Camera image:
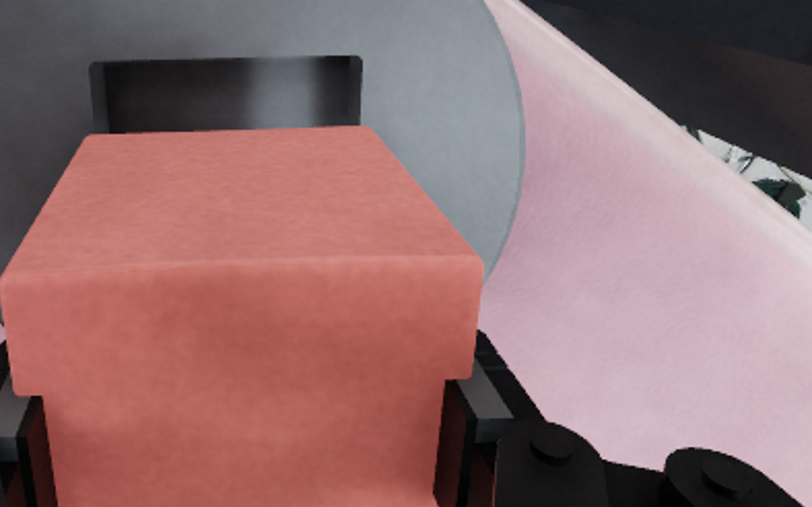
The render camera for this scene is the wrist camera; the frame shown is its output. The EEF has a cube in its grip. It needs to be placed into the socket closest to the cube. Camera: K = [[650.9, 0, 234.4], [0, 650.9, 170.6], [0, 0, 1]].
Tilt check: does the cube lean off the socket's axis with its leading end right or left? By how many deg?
left, 2°
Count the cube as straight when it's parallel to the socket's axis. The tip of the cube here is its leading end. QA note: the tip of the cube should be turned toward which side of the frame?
Right
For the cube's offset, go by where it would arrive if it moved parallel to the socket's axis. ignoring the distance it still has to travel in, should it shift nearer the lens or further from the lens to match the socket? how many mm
nearer the lens, 9.0 mm
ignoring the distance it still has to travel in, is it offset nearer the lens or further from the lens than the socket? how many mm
further from the lens, 9.0 mm
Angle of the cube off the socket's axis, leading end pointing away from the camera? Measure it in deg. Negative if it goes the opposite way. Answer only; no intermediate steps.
1
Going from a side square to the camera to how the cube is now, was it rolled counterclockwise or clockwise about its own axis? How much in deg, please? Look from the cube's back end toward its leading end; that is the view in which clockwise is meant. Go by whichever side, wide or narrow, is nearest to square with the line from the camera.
clockwise, 2°
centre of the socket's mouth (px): [228, 188]
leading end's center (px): [231, 259]
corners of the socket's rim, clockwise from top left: [86, 61], [363, 55], [351, 298], [111, 303]
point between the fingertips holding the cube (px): [239, 346]
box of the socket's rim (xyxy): [86, 55, 363, 303]
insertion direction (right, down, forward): [-0.01, -0.35, 0.94]
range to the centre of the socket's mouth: 19.0 cm
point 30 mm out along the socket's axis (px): [228, 234]
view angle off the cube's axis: 27°
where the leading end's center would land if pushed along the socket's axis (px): [231, 216]
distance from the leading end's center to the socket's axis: 9.0 mm
